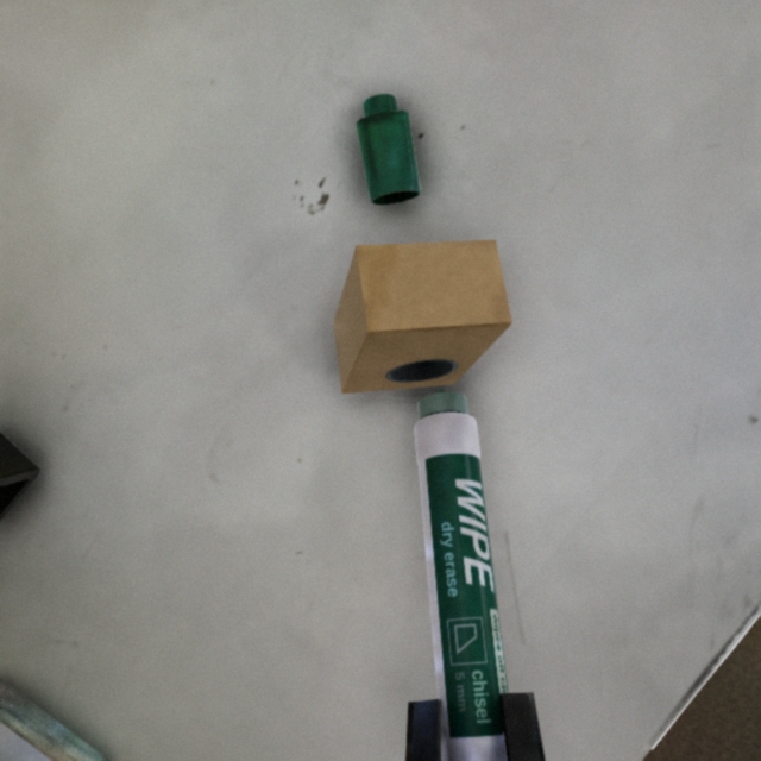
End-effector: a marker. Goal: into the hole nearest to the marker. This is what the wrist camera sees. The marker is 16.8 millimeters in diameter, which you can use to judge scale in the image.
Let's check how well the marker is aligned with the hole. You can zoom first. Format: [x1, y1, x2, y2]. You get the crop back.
[300, 310, 600, 610]
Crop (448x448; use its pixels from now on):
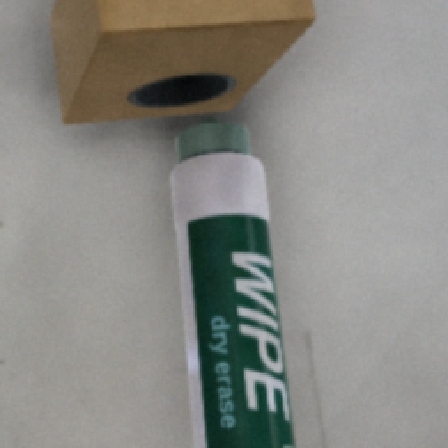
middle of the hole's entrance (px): (182, 91)
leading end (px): (210, 117)
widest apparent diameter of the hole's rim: 95 px
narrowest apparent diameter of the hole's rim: 26 px
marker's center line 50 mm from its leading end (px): (238, 396)
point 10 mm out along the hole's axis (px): (190, 144)
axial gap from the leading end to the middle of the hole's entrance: 4.7 mm
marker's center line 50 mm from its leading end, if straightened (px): (255, 398)
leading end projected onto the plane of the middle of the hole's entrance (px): (206, 93)
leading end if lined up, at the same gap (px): (186, 116)

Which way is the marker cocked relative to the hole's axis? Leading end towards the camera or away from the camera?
away

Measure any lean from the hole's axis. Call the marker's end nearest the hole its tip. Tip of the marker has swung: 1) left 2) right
2

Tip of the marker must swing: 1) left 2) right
1

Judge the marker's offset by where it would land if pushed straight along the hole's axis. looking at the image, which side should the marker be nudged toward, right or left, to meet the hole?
left

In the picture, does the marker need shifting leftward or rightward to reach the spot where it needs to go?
It needs shifting leftward.
